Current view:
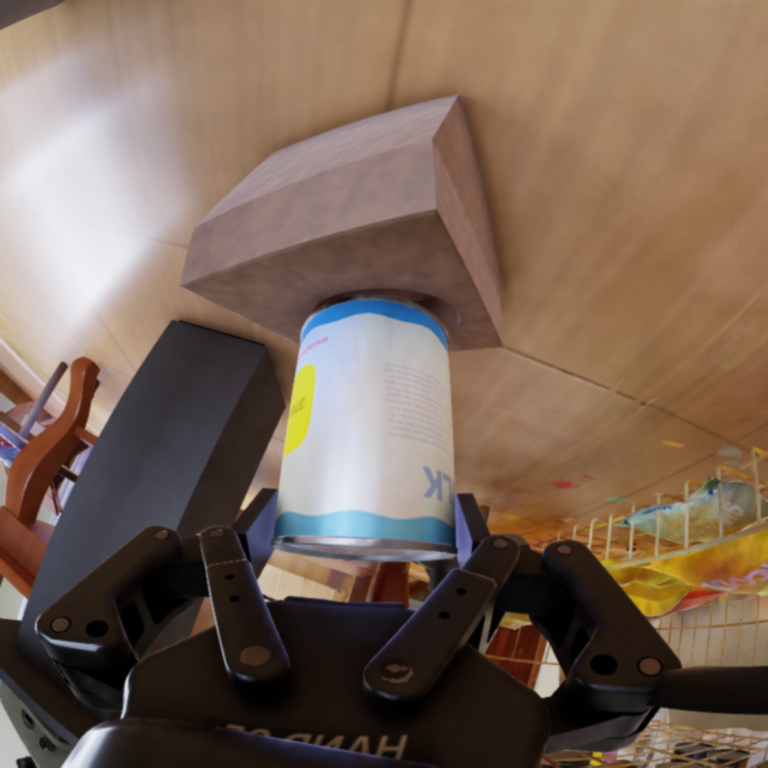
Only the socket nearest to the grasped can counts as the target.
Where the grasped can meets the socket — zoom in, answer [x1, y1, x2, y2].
[170, 210, 610, 650]
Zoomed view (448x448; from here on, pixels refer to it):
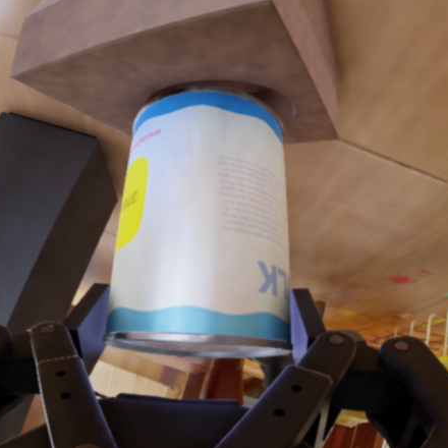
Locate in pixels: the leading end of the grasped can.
(208, 136)
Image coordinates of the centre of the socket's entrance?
(219, 113)
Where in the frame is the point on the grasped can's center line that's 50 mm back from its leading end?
(203, 232)
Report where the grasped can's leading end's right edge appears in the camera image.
(283, 139)
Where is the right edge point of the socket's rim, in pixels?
(294, 116)
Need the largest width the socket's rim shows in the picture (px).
152 px
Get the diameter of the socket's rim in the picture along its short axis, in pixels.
57 px
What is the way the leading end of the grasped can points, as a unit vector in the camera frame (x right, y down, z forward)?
[0.03, -0.87, 0.49]
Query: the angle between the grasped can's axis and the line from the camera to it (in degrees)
55°
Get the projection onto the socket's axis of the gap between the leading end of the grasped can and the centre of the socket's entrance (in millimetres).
12.4 mm
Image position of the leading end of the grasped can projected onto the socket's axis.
(219, 137)
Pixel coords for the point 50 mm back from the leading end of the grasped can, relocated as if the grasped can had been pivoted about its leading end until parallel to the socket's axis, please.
(204, 239)
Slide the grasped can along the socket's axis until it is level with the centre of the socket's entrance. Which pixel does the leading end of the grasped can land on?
(209, 112)
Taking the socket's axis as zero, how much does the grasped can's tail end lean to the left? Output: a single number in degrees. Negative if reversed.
1
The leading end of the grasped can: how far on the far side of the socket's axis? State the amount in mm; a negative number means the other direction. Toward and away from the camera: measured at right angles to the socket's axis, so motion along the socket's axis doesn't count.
-0.6
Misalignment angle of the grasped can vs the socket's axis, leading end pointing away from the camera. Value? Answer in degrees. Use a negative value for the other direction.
17
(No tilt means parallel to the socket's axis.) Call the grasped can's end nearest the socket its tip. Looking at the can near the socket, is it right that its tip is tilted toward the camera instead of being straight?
No
